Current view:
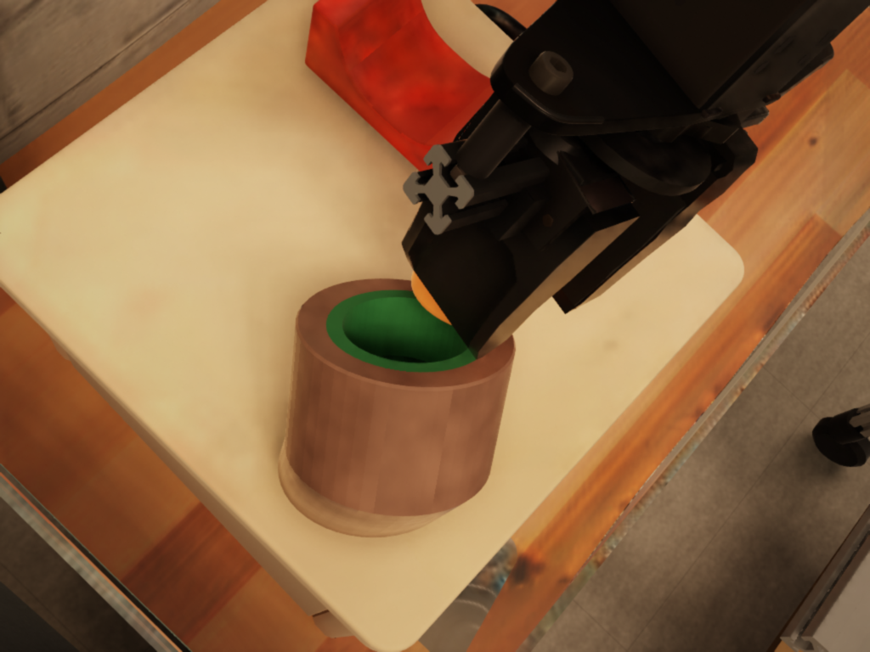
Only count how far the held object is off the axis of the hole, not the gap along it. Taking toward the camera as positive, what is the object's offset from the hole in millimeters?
-8.7 mm
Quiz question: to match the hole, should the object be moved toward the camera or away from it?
Toward it
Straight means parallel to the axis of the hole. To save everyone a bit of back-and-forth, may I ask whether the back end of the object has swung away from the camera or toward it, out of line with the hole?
Toward
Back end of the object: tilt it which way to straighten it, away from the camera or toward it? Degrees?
Away from the camera, 7°
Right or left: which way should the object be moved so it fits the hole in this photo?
left
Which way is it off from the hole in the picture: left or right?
Right
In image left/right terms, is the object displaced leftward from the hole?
No
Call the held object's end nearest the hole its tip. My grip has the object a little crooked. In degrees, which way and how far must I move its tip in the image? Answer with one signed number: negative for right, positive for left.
-9°
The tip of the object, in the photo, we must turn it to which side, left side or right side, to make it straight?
right
